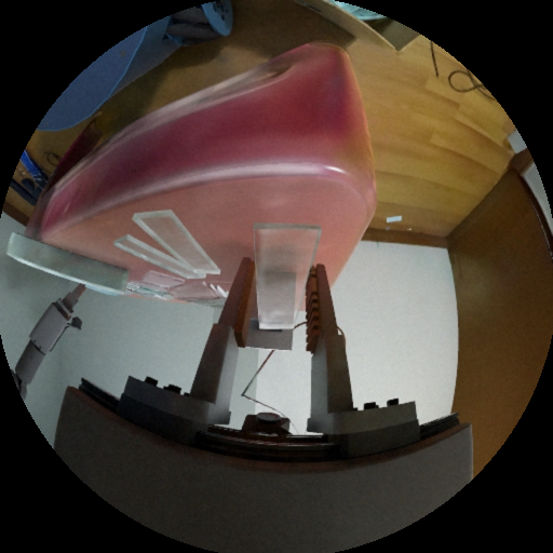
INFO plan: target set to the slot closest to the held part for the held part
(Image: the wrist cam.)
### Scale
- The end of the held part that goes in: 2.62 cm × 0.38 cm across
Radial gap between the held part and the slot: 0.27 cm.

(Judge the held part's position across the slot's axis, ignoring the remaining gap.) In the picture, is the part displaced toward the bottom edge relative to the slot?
Yes

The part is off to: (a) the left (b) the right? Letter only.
b

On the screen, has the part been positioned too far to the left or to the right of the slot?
It has been positioned too far to the right.

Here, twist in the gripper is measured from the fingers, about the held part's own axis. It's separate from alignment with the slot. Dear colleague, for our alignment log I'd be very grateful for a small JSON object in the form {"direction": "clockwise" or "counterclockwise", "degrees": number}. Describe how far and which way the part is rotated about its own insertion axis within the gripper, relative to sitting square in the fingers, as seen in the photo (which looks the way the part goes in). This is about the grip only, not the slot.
{"direction": "counterclockwise", "degrees": 6.0}

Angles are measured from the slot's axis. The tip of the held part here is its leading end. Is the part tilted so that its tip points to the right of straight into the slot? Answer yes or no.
no

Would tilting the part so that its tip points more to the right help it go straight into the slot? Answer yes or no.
yes

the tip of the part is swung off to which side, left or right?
left

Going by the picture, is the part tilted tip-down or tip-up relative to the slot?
tip-down

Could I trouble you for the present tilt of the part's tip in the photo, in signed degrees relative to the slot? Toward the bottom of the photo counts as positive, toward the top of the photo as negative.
+21.6°

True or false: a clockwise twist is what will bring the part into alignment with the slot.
True

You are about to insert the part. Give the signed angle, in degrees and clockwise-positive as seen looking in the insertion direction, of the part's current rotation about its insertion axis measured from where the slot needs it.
-5.3°
